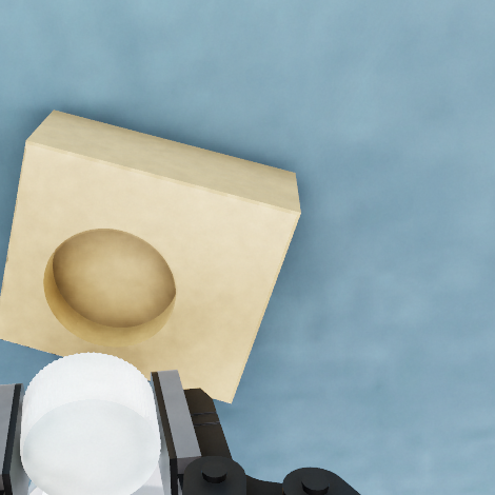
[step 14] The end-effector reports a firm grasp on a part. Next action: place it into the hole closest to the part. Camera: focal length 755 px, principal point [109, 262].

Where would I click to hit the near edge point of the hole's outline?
[127, 232]
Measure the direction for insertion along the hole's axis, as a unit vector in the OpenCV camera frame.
[0.17, -0.44, 0.88]
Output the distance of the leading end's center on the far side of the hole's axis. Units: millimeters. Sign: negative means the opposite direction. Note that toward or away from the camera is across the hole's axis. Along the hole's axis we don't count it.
15.4
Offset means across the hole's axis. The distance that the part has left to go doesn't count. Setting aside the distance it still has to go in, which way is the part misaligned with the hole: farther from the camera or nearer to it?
Farther
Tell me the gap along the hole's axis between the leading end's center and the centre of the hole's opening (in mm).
31.3 mm
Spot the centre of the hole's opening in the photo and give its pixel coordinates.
[108, 290]
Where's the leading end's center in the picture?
[88, 407]
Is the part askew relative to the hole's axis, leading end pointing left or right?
Left
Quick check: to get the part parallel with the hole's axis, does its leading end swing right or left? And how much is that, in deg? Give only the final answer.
Right, 12°
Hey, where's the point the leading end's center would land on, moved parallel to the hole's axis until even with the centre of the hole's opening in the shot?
[110, 340]
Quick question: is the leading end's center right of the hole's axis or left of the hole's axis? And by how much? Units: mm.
Right, 4.9 mm
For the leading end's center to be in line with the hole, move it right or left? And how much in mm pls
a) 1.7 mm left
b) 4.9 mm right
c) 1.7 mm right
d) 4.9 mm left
d
